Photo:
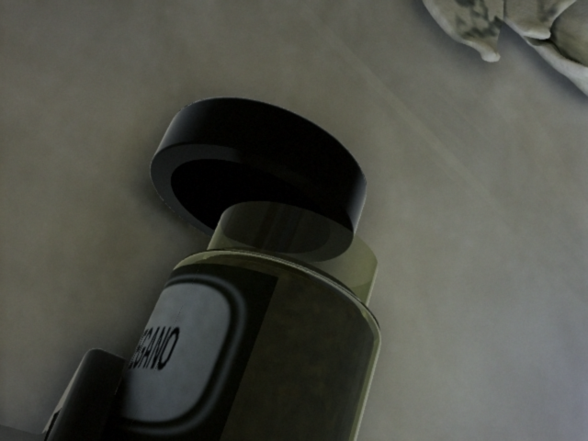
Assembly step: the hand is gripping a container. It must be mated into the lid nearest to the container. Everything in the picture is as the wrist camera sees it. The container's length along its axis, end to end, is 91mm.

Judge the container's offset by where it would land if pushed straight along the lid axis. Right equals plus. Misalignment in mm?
12.2 mm
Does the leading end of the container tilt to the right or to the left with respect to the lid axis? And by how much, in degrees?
0°
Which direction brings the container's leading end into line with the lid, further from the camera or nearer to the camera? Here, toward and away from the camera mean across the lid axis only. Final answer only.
Nearer
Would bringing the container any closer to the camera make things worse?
No
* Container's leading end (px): [297, 248]
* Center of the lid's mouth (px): [249, 210]
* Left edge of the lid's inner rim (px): [169, 180]
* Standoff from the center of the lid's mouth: 3.0 mm
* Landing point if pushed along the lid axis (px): [301, 235]
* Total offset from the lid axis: 12.4 mm
